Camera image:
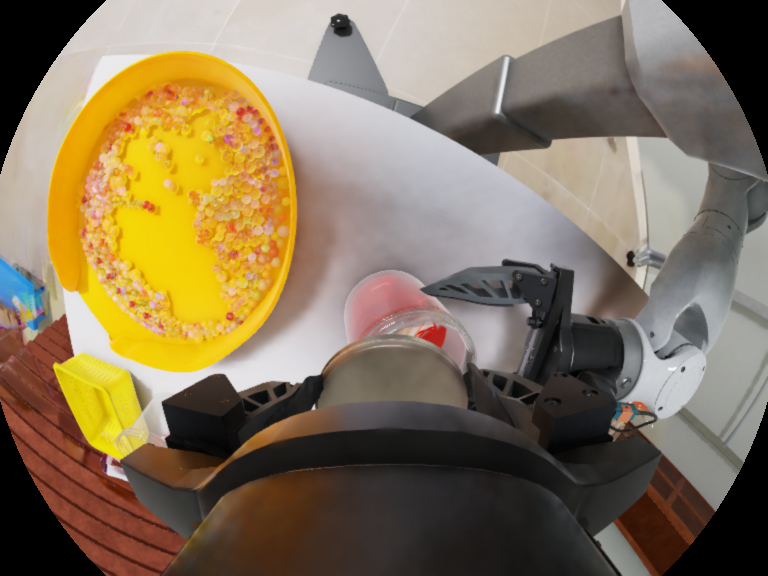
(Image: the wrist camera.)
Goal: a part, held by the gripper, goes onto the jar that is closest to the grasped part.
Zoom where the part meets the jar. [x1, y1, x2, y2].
[230, 160, 620, 550]
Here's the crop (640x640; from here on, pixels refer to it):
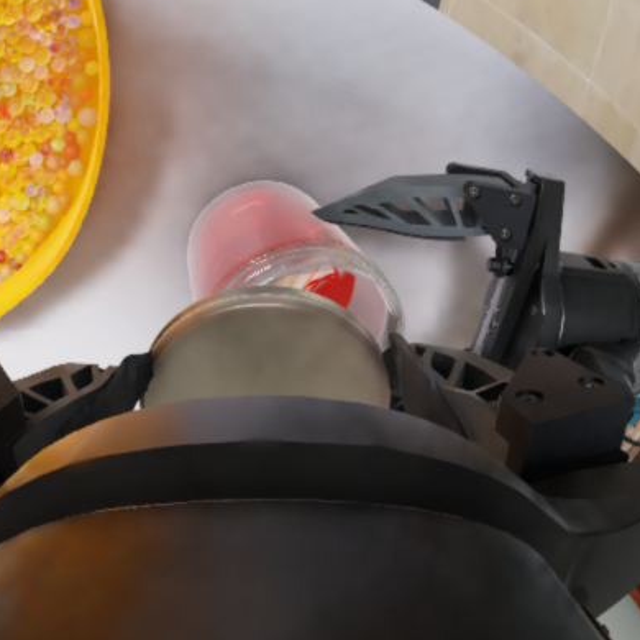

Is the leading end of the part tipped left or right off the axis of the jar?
Right

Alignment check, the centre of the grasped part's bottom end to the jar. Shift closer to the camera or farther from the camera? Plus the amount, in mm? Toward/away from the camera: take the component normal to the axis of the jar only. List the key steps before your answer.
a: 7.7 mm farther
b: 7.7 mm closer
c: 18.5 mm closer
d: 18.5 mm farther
Leading end at (264, 397), jar at (311, 355)
Gap along the axis ≈ 19.3 mm
Pushed straight on, it lands at (253, 363)
Its miss has a component of 14.6 px closer to the camera
Scale that way ≈ 1.89 px/mm
Offset = 14.6 / 1.89 = 7.7 mm
Answer: a

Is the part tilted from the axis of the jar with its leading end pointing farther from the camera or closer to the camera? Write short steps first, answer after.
Leading end at (264, 397)
10 mm back along its center line: (264, 415)
If it were straight, that would be at (271, 418)
The difference has a component of 4.3 px closer to the camera
At about 1.97 px/mm, that's 4.3 / 1.97 = 2.2 mm
Its rear end leans asin(2.2 / 10) = 13° that way, so its leading end points farther from the camera
Answer: Farther

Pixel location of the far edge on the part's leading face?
(297, 477)

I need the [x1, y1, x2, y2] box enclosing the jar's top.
[205, 262, 405, 427]

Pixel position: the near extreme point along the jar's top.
(282, 271)

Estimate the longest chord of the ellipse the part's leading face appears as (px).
245

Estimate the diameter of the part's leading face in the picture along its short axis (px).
196

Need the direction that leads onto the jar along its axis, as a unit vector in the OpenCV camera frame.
[-0.20, -0.36, 0.91]

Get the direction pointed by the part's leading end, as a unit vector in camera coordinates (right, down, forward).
[0.02, -0.21, 0.98]

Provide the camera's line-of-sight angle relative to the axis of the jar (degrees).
44

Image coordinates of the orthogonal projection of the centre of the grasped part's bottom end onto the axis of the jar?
(327, 388)
